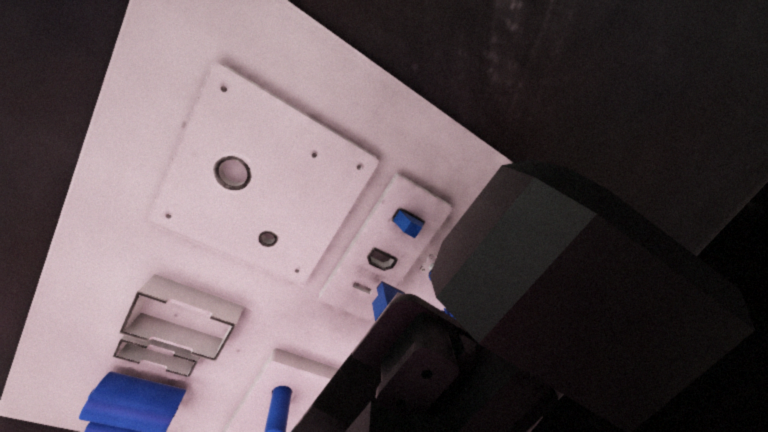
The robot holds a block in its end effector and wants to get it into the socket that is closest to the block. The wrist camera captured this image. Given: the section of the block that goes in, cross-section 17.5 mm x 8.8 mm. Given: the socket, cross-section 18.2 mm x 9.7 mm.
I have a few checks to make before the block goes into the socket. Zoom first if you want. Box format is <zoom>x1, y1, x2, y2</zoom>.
<zoom>350, 230, 450, 330</zoom>
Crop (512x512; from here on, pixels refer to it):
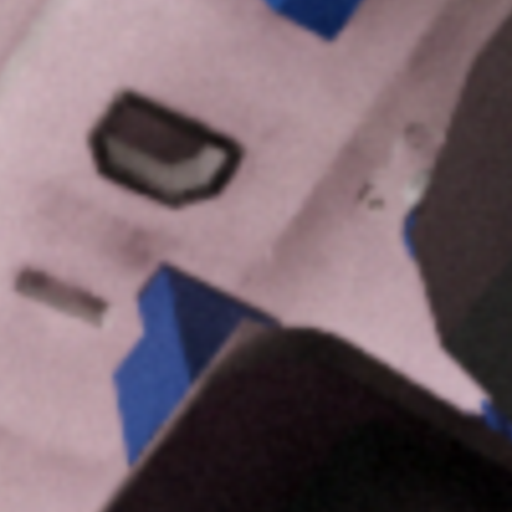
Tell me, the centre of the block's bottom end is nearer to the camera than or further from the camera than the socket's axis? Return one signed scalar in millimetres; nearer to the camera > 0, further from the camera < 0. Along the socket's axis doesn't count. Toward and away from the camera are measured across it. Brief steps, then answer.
Leading end at [201, 317], socket at [161, 154]
Gap along the axis ≈ 47.3 mm
Pushed straight in, it lands at [150, 122]
Its miss has a component of 32.9 px nearer to the camera
Scale that way ≈ 5.84 px/mm
Offset = 32.9 / 5.84 = 5.6 mm
Final answer: 5.6
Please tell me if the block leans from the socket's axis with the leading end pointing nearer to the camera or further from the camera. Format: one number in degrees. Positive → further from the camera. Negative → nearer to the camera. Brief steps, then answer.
If it were straight, the block would be seen about 37° from end-on
It's seen about 38° from end-on
Its tail end leans 38 - 37 = 1° further from the camera, so its leading end points nearer to the camera
Final answer: -1
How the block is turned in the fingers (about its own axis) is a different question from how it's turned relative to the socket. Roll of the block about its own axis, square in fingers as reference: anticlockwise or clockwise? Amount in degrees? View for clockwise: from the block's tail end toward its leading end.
clockwise, 1 deg
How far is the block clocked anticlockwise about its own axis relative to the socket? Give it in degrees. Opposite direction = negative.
-4
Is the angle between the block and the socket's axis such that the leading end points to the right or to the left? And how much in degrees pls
0 deg
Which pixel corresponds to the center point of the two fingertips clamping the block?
[237, 385]
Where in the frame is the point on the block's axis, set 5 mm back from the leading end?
[208, 343]
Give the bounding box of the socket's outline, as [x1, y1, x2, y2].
[106, 107, 227, 194]
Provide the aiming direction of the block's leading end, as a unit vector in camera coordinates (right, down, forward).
[-0.14, -0.38, 0.91]
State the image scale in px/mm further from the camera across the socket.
5.8
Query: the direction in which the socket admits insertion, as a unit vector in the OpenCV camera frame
[-0.14, -0.38, 0.91]
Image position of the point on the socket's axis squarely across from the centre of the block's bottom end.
[213, 353]
